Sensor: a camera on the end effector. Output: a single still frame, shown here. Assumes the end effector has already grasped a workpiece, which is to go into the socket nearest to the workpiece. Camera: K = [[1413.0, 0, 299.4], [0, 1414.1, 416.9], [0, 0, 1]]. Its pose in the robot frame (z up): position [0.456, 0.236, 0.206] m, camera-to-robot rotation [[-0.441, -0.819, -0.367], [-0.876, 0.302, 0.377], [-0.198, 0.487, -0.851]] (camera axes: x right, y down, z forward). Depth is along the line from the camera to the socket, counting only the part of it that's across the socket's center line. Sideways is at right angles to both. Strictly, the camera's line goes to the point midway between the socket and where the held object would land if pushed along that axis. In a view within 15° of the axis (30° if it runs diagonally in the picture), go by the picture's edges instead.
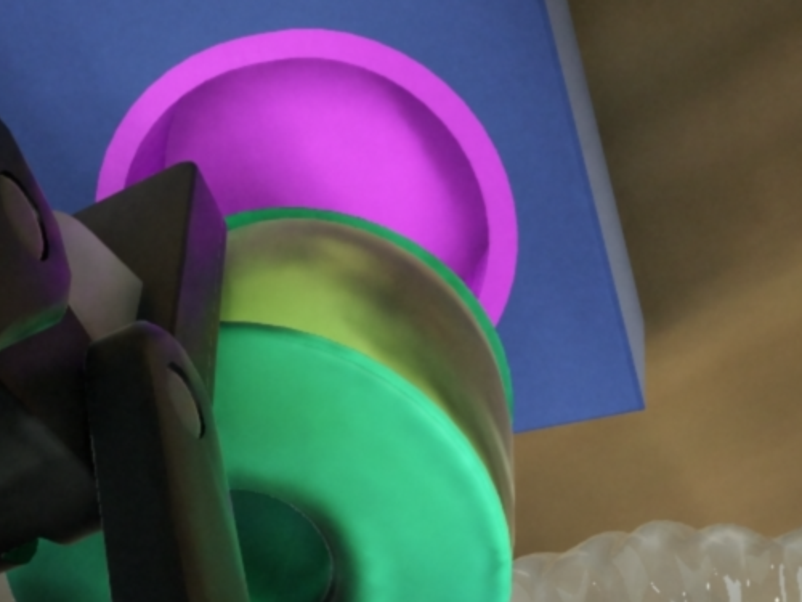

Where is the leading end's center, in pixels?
(297, 405)
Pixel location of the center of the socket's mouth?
(300, 238)
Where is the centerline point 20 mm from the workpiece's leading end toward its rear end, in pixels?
(266, 487)
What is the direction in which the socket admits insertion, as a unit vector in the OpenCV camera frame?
[0.20, -0.49, 0.85]
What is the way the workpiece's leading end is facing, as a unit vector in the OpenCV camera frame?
[0.16, -0.43, 0.89]
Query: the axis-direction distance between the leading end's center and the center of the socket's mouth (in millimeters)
36.3
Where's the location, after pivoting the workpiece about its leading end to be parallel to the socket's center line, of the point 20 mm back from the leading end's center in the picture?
(258, 497)
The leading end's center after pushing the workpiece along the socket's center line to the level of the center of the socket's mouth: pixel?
(349, 279)
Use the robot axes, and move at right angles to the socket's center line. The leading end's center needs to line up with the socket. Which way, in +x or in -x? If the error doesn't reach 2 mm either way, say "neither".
+x
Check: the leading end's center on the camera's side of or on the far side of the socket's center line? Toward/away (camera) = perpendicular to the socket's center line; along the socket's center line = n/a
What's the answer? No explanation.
Far side
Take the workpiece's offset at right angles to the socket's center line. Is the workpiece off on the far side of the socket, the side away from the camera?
Yes
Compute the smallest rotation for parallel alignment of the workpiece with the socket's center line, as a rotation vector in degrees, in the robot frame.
[-4, -2, 0]
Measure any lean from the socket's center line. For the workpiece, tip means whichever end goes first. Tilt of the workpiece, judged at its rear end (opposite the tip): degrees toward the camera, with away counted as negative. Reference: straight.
4°
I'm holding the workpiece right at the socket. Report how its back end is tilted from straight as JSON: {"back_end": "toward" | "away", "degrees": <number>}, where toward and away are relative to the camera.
{"back_end": "toward", "degrees": 4}
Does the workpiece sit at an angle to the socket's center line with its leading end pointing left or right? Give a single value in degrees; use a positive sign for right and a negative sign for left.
-1
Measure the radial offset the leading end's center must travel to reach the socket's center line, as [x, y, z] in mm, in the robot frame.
[8.0, 3.8, 0.0]
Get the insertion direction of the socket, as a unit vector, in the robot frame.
[0.00, 0.00, -1.00]
